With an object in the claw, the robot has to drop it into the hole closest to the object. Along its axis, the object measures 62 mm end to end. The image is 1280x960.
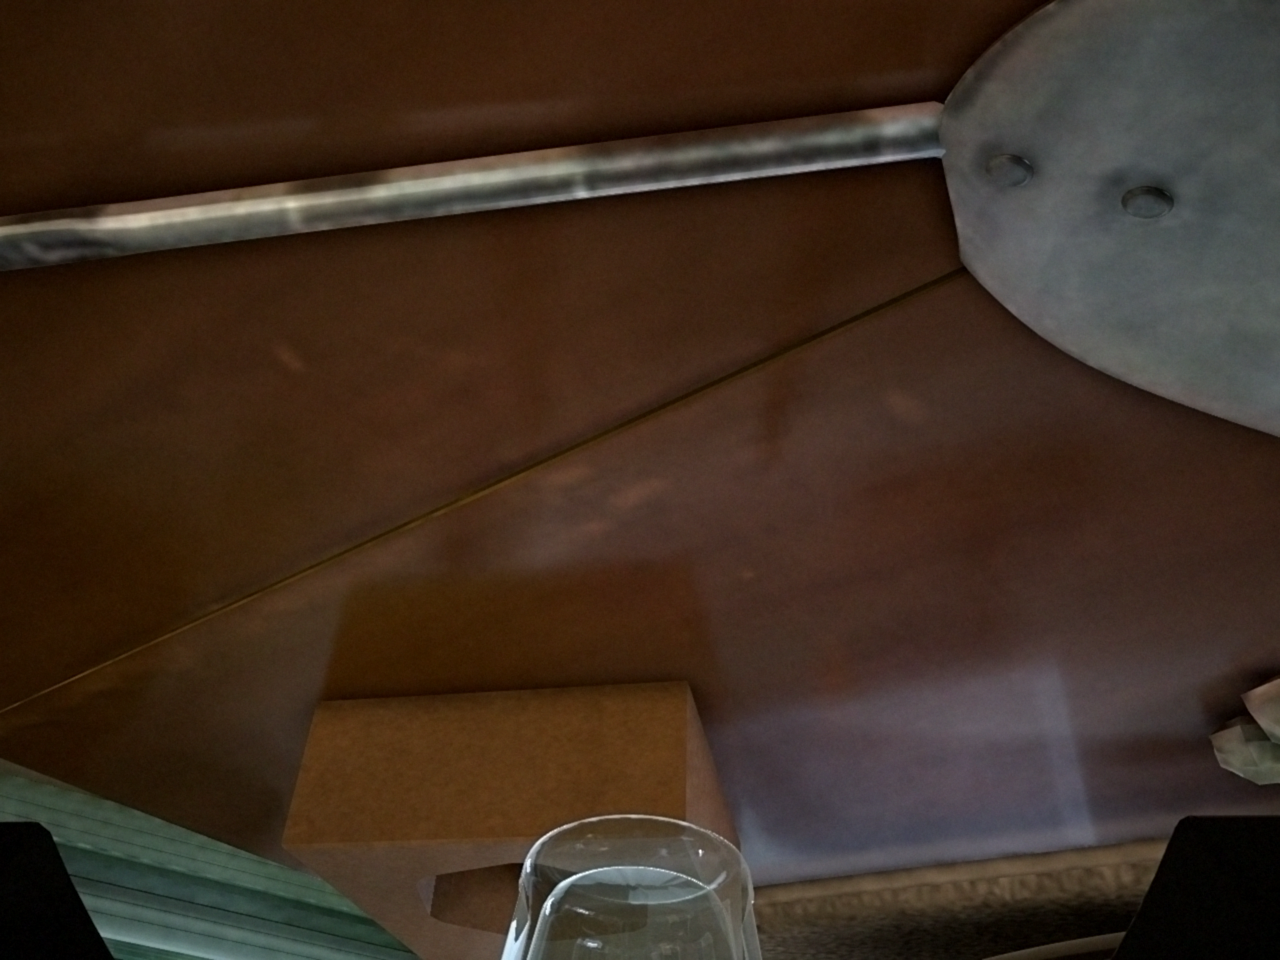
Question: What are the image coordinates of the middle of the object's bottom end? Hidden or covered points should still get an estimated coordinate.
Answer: (637, 864)

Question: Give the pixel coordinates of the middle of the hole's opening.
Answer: (535, 905)

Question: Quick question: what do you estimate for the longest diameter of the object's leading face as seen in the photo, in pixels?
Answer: 221 px

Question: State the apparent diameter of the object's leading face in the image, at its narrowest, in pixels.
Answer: 100 px

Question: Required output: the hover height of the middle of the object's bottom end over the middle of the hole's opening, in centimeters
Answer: 0.23 cm

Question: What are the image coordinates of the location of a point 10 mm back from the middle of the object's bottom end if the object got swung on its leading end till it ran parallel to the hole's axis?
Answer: (634, 928)

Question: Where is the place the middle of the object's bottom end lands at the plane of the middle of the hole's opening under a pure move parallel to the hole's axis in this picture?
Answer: (637, 849)

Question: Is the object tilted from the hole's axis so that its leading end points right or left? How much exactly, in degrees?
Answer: 0°

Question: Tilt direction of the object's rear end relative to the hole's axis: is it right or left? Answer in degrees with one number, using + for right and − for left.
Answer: 0

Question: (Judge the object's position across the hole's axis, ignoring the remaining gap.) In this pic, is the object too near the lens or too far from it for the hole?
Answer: Too near

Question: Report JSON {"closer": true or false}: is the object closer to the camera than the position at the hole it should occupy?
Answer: {"closer": true}

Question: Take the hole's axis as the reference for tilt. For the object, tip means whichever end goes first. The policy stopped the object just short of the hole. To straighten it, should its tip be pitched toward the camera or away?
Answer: Its tip should be pitched toward the camera.

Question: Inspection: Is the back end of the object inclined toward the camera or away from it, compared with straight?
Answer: The back end is inclined 6° toward the camera.

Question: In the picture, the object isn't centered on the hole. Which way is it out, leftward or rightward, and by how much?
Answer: Rightward, 17.1 mm

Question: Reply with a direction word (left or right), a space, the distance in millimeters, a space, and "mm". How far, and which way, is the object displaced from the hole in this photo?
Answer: right 17.1 mm
